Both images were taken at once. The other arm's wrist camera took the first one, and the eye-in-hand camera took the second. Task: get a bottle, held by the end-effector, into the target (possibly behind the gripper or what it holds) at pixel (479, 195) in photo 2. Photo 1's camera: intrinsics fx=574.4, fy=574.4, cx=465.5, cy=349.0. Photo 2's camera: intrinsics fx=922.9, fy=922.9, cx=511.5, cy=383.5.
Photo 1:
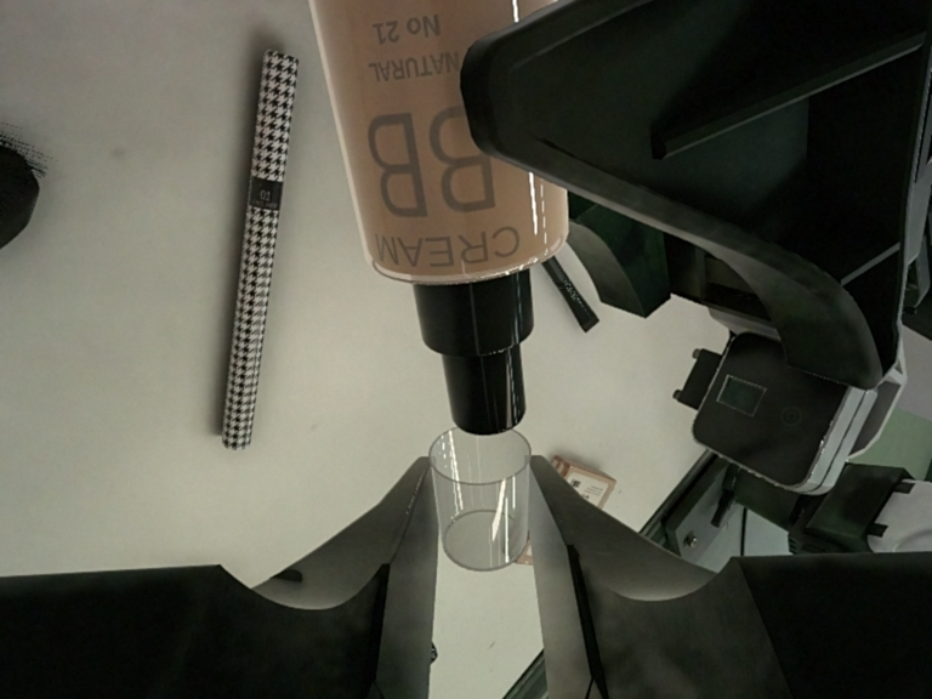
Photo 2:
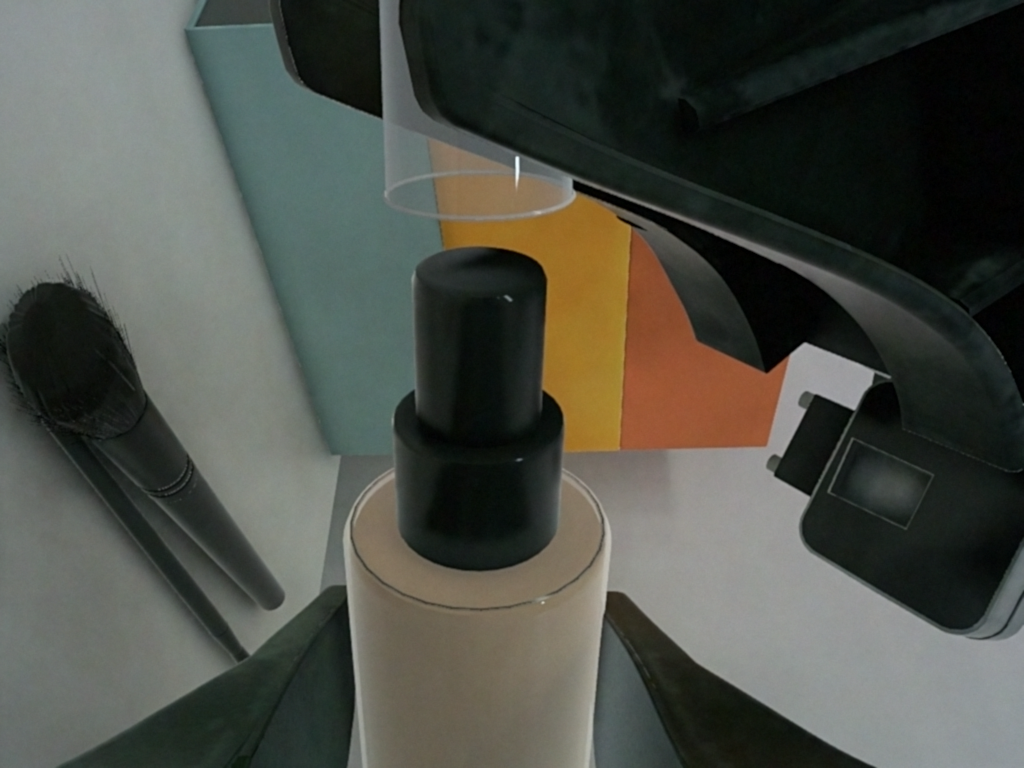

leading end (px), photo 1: [489, 415]
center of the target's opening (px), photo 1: [479, 450]
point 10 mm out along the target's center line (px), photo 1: [477, 412]
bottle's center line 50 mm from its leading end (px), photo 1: [458, 181]
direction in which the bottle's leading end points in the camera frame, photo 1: [0.13, 0.88, 0.46]
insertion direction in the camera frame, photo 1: [0.05, 0.90, 0.44]
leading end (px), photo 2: [480, 267]
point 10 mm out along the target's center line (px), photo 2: [480, 276]
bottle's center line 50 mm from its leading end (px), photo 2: [477, 585]
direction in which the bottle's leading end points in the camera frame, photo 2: [0.02, -0.86, -0.50]
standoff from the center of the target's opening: 7.9 mm
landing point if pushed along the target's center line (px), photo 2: [479, 201]
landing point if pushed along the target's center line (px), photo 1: [490, 445]
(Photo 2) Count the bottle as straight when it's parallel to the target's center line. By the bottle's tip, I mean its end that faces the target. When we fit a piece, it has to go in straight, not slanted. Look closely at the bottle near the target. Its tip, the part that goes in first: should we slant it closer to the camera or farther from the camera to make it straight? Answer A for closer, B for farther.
B
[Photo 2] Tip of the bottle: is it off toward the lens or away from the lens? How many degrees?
Toward the lens, 5°
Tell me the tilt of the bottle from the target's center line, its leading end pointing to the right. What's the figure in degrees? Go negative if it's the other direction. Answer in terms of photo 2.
+1
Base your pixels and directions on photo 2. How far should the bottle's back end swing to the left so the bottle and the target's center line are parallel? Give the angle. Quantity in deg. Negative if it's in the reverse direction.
-1
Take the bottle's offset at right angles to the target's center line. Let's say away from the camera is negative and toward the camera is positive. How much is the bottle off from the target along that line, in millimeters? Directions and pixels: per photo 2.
+2.9 mm
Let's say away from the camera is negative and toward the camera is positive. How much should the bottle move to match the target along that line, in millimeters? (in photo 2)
-2.9 mm
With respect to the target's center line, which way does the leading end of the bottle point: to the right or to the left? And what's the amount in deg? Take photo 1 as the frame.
right, 4 deg
